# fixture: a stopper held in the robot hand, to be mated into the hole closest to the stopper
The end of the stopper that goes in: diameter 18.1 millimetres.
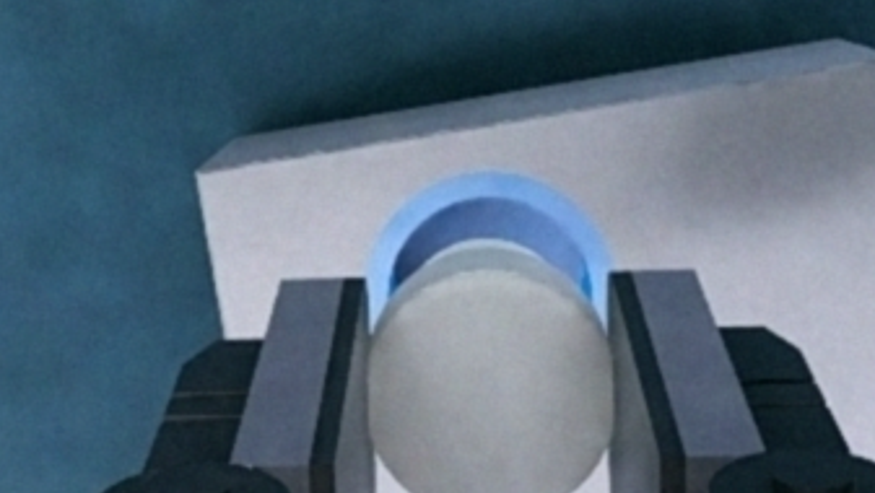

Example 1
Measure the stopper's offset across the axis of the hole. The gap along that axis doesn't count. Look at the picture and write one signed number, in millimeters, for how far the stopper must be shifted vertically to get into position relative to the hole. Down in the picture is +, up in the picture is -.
+3 mm

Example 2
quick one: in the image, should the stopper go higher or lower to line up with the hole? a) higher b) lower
b
